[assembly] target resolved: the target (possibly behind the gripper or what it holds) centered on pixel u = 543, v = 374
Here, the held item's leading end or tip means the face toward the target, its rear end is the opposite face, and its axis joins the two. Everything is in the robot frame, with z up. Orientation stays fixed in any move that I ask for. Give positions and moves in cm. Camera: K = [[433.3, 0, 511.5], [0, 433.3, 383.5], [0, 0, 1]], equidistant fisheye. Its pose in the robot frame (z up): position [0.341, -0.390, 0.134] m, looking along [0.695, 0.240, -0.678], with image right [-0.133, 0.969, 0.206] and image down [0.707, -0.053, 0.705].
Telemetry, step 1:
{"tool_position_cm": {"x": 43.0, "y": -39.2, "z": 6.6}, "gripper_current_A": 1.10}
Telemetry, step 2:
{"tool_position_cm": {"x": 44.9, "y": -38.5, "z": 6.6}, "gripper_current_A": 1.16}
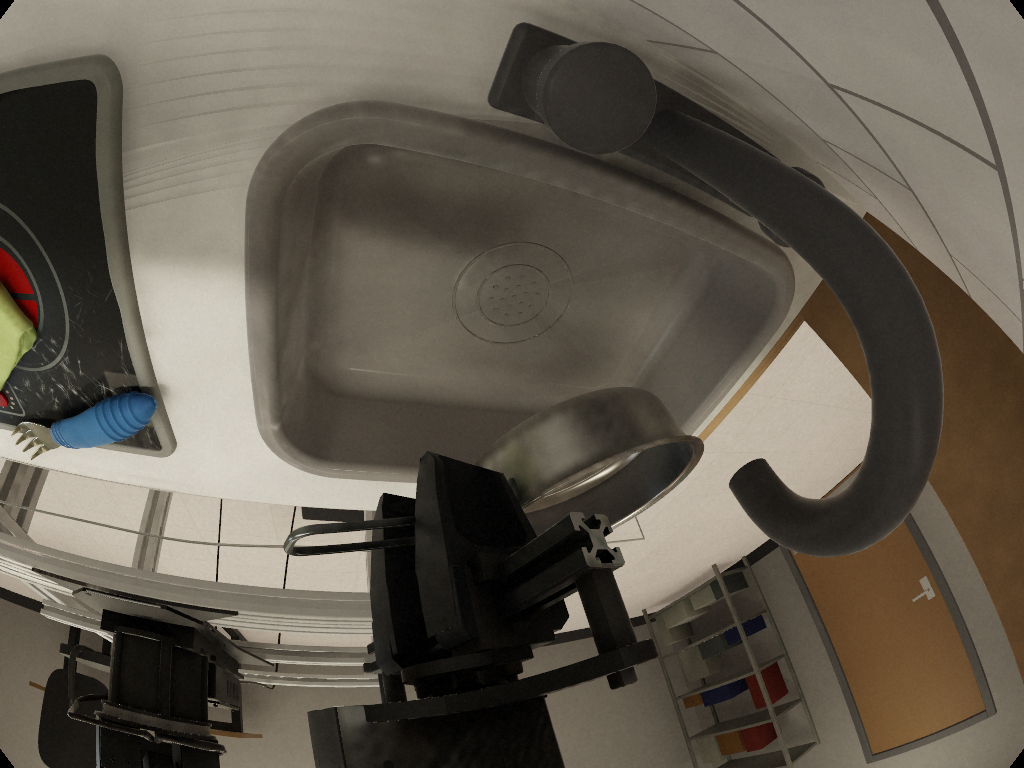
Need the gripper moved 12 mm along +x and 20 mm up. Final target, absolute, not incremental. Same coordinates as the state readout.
{"x": 46.1, "y": -38.5, "z": 8.6}
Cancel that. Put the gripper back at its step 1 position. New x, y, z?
{"x": 43.0, "y": -39.2, "z": 6.6}
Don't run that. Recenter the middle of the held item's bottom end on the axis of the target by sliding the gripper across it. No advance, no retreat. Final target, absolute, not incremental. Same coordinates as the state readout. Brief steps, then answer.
Now at {"x": 44.9, "y": -38.5, "z": 6.6}
Move by {"x": -1.4, "y": -0.3, "z": 0.0}
x: 44.9 - 1.4 = 43.5
y: -38.5 - 0.3 = -38.8
z: 6.6 + 0.0 = 6.6
Answer: {"x": 43.5, "y": -38.8, "z": 6.6}
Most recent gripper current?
1.16 A
